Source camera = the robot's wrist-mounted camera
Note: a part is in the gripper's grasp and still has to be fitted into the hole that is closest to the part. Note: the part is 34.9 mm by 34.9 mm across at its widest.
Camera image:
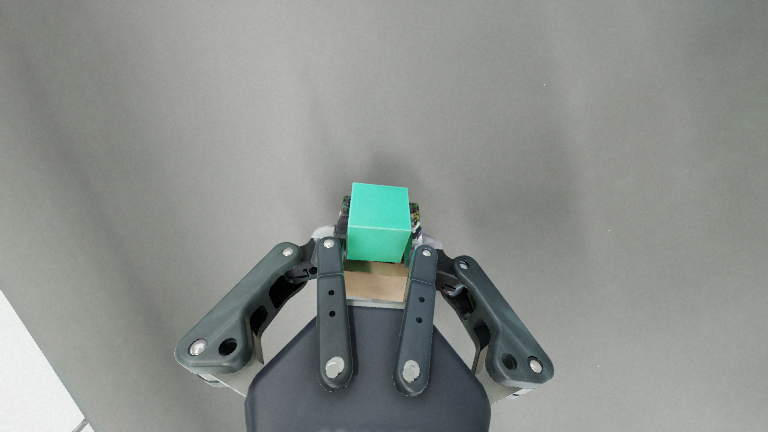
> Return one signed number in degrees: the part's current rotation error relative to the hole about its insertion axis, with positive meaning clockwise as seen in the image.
-4
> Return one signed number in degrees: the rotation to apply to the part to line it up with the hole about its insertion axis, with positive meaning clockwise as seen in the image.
4
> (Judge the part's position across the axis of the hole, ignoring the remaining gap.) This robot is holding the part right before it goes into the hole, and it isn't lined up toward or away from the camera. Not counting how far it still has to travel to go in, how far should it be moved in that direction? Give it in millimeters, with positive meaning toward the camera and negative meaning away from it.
-2.1 mm
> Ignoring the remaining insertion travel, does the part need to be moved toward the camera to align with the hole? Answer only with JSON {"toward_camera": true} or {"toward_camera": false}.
{"toward_camera": false}
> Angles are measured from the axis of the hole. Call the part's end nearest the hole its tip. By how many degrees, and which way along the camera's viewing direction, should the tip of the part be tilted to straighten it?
7° toward the camera
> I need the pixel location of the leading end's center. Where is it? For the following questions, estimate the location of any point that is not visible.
[374, 239]
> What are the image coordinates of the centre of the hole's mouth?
[373, 240]
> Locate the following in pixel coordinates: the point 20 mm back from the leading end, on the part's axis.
[377, 221]
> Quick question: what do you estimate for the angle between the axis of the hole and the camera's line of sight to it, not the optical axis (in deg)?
42
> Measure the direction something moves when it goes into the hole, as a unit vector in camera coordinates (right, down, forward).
[-0.14, 0.73, 0.67]
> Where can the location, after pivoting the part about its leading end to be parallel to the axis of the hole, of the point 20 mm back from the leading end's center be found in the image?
[377, 218]
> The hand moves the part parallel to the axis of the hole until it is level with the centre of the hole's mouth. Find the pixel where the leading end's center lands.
[373, 243]
